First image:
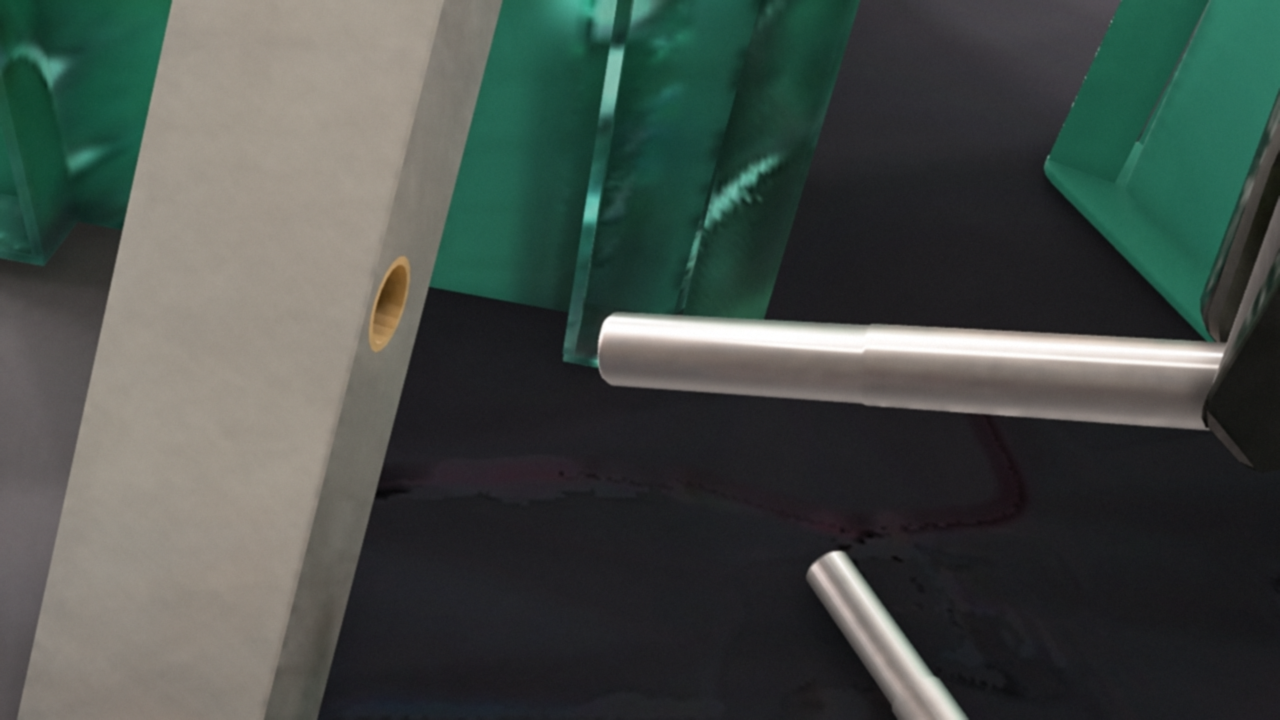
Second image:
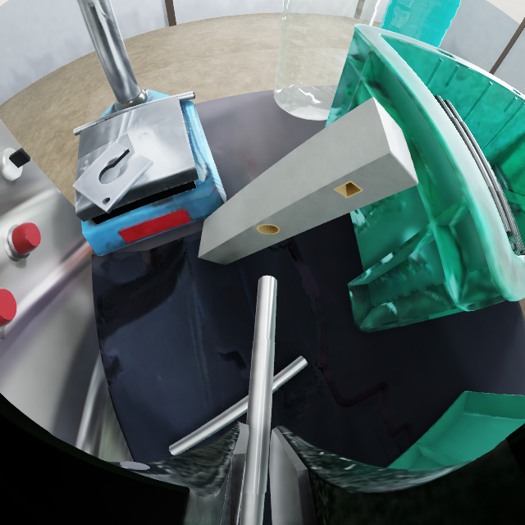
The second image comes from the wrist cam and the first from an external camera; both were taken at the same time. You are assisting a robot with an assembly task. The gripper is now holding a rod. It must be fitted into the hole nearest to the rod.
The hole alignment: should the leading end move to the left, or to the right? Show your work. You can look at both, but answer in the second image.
Leading end at [267, 279], hole at [268, 229]
Gap along the axis ≈ 30.9 mm
Pushed straight in, it lands at [271, 227]
Its miss has a component of 2.9 px to the right
Scale that way ≈ 1.72 px/mm
Offset = 2.9 / 1.72 = 1.7 mm
Answer: left
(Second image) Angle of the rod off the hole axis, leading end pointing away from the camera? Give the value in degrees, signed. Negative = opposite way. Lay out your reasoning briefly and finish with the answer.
If it were straight, the rod would be seen about 75° from end-on
It's seen about 58° from end-on
Its rear end leans 75 - 58 = 17° nearer to the camera, so its leading end points further from the camera
Answer: 17
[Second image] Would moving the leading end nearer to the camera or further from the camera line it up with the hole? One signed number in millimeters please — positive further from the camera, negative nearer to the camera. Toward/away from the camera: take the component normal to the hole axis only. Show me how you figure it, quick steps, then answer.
The second image: leading end at [267, 279], hole at [268, 229]
The first image: leading end at [607, 348], hole at [390, 304]
Let g be the gap along the axis, d the offset away from the second image's camera, and s the offset to the right in the second image
s ≈ 1.7 mm
In the second image it looks 26.7 mm out along the axis: 0.9 g + 0.44 d = 26.7
In the first image it looks -2.9 mm across the axis (down is positive): 0.7 d - 0.72 s = -2.9
Solving: g = 30.8 mm, d = -2.4 mm
Answer: 2.4
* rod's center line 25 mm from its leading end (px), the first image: [789, 359]
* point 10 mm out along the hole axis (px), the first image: [457, 324]
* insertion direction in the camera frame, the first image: [-0.95, -0.29, 0.09]
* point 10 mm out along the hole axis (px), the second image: [267, 245]
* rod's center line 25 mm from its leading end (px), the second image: [265, 322]
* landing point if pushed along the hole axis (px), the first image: [395, 283]
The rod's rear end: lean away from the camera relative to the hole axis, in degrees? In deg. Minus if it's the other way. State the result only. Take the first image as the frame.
-13
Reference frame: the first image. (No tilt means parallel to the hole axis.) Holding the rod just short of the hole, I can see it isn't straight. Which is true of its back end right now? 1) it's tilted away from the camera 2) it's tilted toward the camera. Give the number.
2
